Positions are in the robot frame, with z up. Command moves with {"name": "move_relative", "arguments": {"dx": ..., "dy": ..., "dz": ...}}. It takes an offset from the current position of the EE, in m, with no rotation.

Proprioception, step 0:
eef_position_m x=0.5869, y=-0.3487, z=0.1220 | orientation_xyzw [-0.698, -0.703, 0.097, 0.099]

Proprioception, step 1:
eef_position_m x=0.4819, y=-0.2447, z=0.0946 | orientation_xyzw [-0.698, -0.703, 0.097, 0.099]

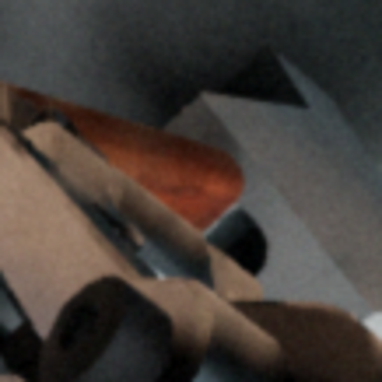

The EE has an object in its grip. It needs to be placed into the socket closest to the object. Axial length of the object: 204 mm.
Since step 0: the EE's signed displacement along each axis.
x=-0.1050, y=0.1040, z=-0.0274
